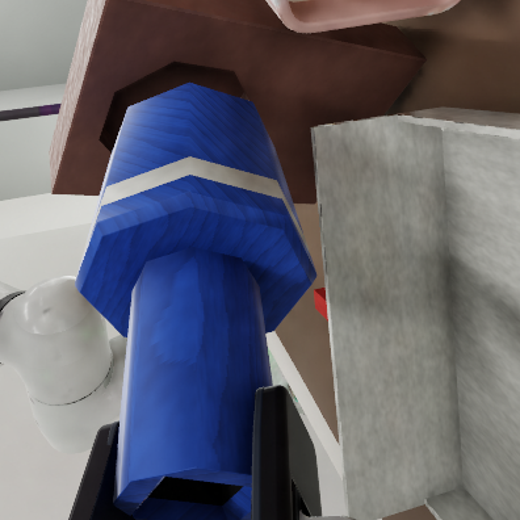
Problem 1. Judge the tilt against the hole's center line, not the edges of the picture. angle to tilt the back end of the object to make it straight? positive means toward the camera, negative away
-11°
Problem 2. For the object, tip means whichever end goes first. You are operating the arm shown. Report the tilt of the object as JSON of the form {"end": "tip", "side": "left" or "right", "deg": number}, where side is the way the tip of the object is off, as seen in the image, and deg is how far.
{"end": "tip", "side": "right", "deg": 11}
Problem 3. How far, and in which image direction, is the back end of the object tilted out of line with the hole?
11° to the left
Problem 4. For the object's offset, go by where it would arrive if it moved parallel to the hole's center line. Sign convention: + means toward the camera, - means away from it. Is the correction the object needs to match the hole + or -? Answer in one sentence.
The correction is -.
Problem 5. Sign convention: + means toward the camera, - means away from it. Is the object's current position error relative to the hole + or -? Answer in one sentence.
The error is +.
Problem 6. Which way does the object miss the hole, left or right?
right
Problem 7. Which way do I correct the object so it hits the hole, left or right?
left
